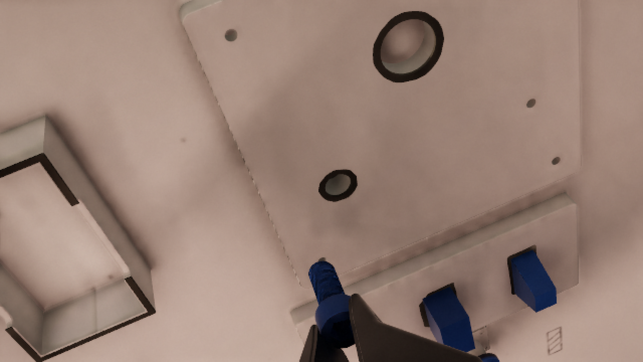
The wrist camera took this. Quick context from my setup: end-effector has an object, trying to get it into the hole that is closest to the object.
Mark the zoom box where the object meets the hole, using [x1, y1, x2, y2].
[160, 72, 450, 362]
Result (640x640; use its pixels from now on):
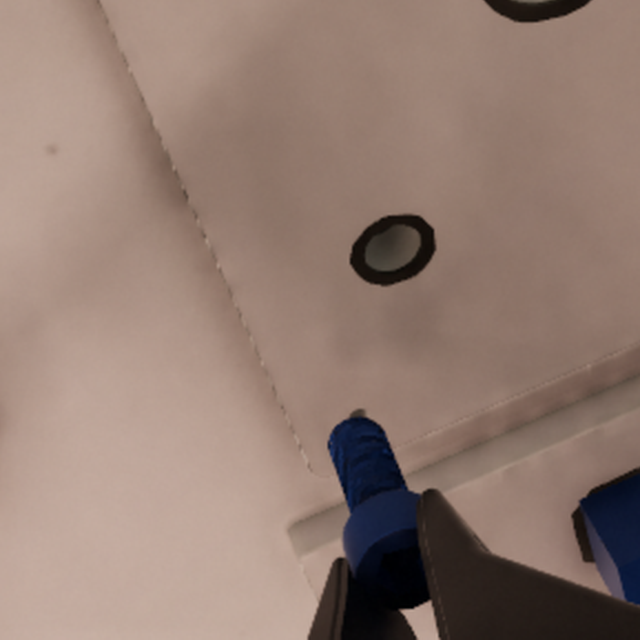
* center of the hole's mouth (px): (393, 250)
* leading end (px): (356, 440)
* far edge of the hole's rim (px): (403, 271)
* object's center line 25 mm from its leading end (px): (400, 553)
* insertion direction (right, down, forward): [-0.29, -0.57, 0.77]
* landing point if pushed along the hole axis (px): (319, 354)

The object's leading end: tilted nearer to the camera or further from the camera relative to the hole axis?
further

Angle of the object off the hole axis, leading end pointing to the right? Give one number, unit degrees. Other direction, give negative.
0

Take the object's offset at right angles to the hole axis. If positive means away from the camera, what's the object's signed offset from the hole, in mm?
+12.2 mm
